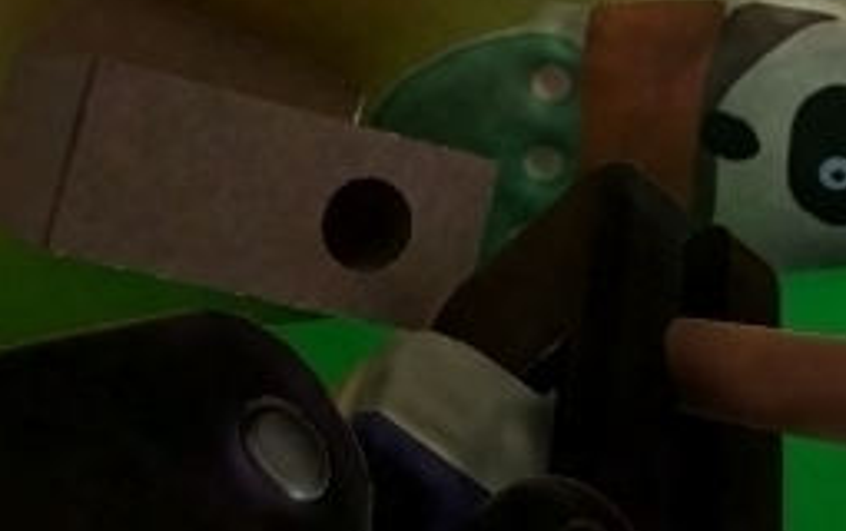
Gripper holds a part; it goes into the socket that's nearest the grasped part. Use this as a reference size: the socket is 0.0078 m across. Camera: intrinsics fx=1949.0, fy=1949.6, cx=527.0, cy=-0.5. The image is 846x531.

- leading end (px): [453, 326]
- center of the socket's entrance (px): [367, 224]
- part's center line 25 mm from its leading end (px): [579, 347]
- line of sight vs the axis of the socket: 19°
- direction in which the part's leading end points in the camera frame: [-0.40, 0.09, 0.91]
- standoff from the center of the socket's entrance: 3 mm
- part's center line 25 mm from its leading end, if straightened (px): [578, 369]
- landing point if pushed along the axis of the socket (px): [443, 322]
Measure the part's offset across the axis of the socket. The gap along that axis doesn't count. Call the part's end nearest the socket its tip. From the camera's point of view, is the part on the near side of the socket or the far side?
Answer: The far side.
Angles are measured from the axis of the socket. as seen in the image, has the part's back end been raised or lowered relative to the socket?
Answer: it's been raised.
